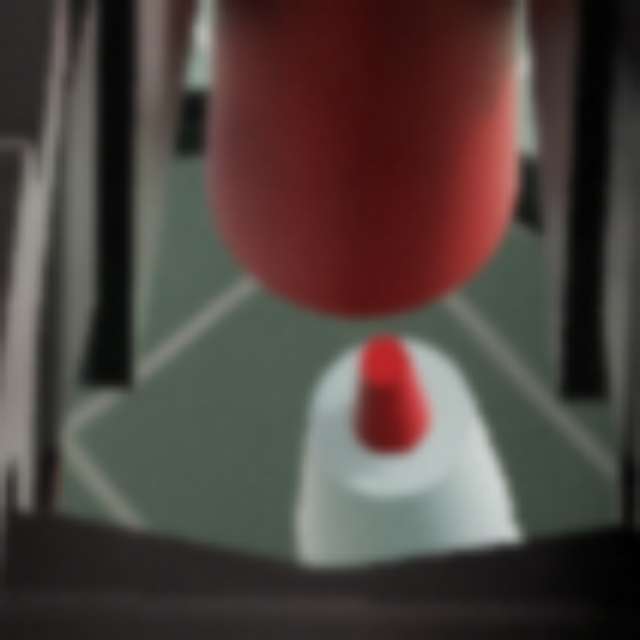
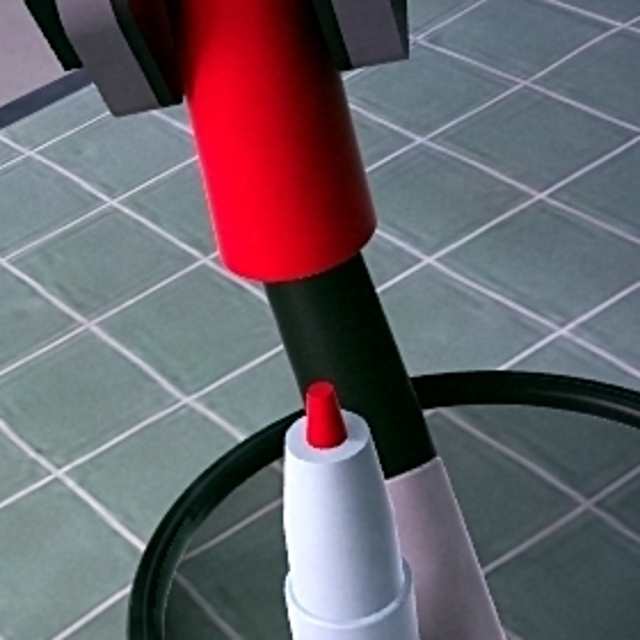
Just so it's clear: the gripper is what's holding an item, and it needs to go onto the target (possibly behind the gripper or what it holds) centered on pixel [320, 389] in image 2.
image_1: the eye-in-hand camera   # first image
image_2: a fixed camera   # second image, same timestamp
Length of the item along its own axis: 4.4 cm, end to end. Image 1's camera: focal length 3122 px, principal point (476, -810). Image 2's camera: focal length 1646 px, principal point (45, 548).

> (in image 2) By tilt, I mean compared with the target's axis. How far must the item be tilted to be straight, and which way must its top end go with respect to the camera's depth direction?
3 degrees, top end toward the camera
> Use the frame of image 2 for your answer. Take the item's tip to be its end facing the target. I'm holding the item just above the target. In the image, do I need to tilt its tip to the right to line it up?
No
